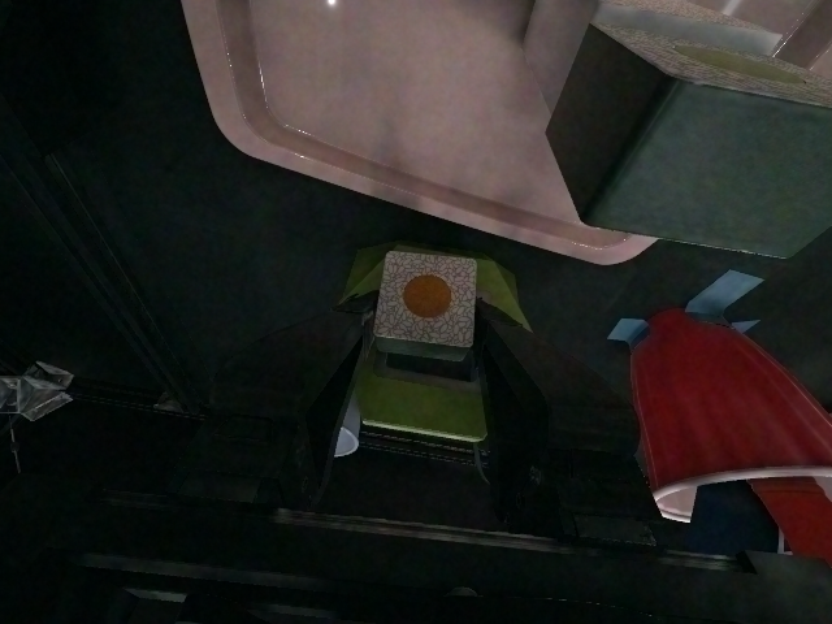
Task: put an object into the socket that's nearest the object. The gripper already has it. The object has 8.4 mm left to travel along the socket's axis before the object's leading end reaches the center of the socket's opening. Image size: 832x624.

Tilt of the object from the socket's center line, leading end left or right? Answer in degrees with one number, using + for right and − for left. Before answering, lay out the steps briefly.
Leading end at (424, 315)
20 mm back along its center line: (427, 296)
If it were straight, that would be at (430, 296)
The difference has a component of 3.1 px left
At about 2.6 px/mm, that's 3.1 / 2.6 = 1.2 mm
Its rear end leans asin(1.2 / 20) = 3° that way, so its leading end points right
So: 3
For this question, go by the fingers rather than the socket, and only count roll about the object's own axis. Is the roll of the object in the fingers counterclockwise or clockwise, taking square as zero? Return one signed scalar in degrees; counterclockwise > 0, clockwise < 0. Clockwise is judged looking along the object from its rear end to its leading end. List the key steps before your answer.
Across its leading end, its midline runs from (383, 311) to (466, 320)
Square in the fingers, that would run from (382, 311) to (466, 320)
So it's rolled about 1° clockwise
So: -1
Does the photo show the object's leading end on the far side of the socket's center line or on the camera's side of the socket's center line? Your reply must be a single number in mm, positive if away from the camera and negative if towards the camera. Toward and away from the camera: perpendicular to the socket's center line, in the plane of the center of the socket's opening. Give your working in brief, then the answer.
Leading end at (424, 315), socket at (436, 331)
Gap along the axis ≈ 8.4 mm
Pushed straight in, it lands at (422, 322)
Its miss has a component of 3.3 px away from the camera
Scale that way ≈ 2.02 px/mm
Offset = 3.3 / 2.02 = 1.6 mm
So: 1.6
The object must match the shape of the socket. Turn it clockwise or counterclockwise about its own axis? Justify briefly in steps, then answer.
Across its leading end, its midline runs from (383, 311) to (466, 320)
Matched to the socket, that would run from (383, 309) to (465, 321)
So it's rolled about 2° counterclockwise
So: clockwise
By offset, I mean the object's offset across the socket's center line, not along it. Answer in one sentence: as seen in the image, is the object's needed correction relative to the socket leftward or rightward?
Its needed correction is rightward.
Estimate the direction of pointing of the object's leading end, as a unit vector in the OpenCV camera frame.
[-0.03, 0.38, 0.92]
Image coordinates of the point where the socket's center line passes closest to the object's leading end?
(438, 324)
